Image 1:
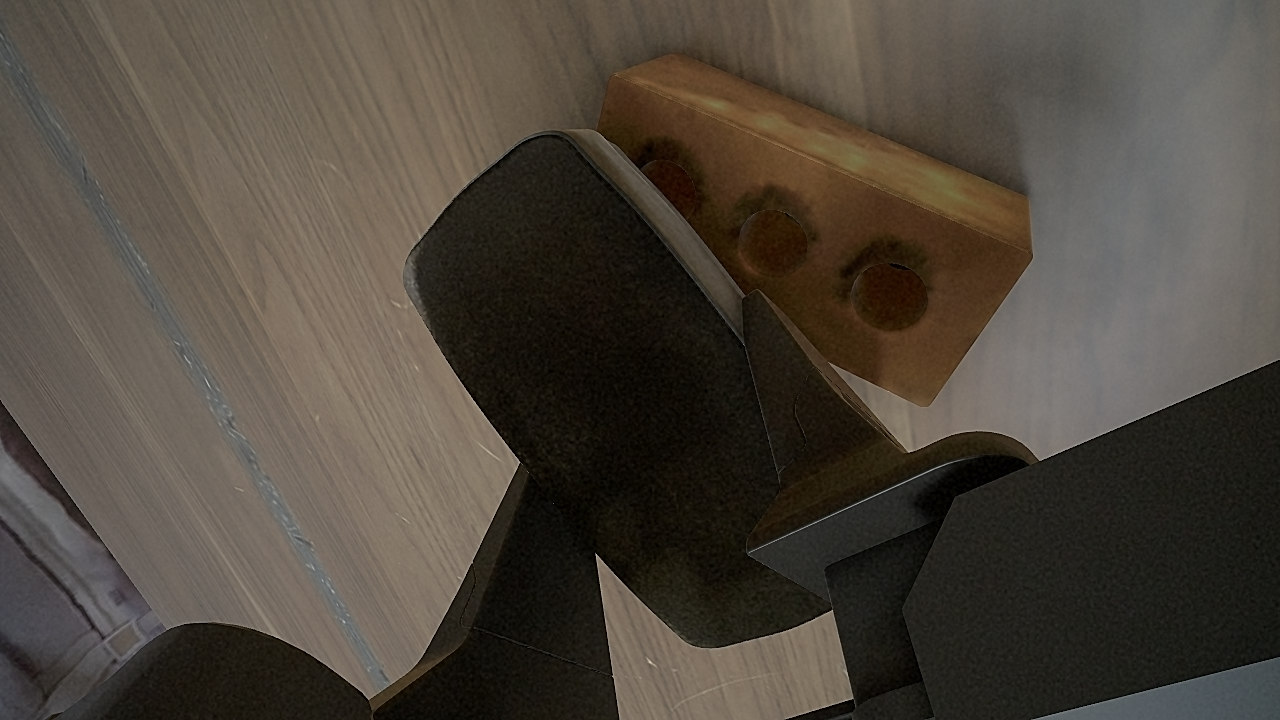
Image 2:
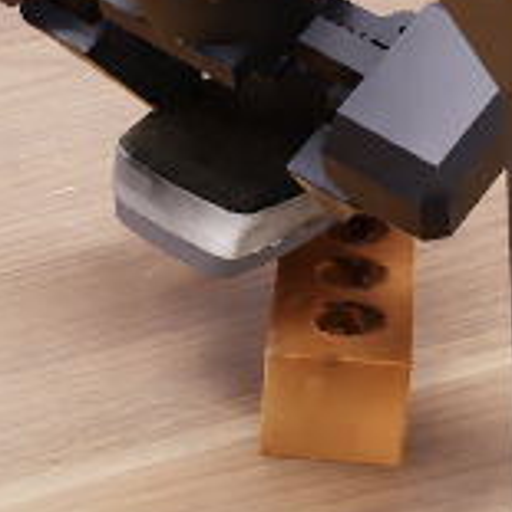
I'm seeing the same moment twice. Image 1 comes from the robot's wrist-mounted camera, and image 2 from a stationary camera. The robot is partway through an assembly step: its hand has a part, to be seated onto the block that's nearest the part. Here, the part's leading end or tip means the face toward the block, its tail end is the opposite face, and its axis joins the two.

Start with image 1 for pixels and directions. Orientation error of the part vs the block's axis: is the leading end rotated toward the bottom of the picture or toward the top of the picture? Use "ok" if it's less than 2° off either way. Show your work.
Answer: Leading end at (669, 371)
20 mm back along its center line: (642, 406)
If it were straight, that would be at (633, 416)
The difference has a component of 11.1 px toward the top of the picture
At about 3.83 px/mm, that's 11.1 / 3.83 = 2.9 mm
Its tail end leans asin(2.9 / 20) = 8° that way, so its leading end points toward the bottom of the picture
Answer: down
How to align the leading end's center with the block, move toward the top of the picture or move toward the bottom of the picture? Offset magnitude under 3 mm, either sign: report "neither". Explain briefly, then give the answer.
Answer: Leading end at (669, 371), block at (771, 245)
Gap along the axis ≈ 23.0 mm
Pushed straight on, it lands at (702, 329)
Its miss has a component of 95.5 px toward the bottom of the picture
Scale that way ≈ 3.65 px/mm
Offset = 95.5 / 3.65 = 26.2 mm
Answer: up
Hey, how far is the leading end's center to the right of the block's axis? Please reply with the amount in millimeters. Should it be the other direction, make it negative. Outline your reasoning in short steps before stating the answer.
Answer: Leading end at (669, 371), block at (771, 245)
Gap along the axis ≈ 23.0 mm
Pushed straight on, it lands at (702, 329)
Its miss has a component of 62.6 px to the left
Scale that way ≈ 3.91 px/mm
Offset = 62.6 / 3.91 = 16.0 mm
Answer: -16.0
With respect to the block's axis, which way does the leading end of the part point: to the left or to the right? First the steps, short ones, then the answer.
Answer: Leading end at (669, 371)
20 mm back along its center line: (642, 406)
If it were straight, that would be at (633, 416)
The difference has a component of 8.0 px to the right
At about 4.4 px/mm, that's 8.0 / 4.4 = 1.8 mm
Its tail end leans asin(1.8 / 20) = 5° that way, so its leading end points to the left
Answer: left
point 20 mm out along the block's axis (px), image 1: (746, 277)
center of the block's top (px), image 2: (345, 273)
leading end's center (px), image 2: (258, 192)
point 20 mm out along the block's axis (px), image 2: (349, 219)
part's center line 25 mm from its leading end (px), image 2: (275, 126)
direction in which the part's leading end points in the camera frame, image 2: [-0.22, 0.80, 0.55]
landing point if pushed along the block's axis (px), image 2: (254, 253)
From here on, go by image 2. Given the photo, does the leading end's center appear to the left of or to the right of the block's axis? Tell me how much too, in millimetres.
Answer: left, 29.5 mm
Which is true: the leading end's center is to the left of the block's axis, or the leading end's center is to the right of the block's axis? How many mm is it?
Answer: left, 29.5 mm
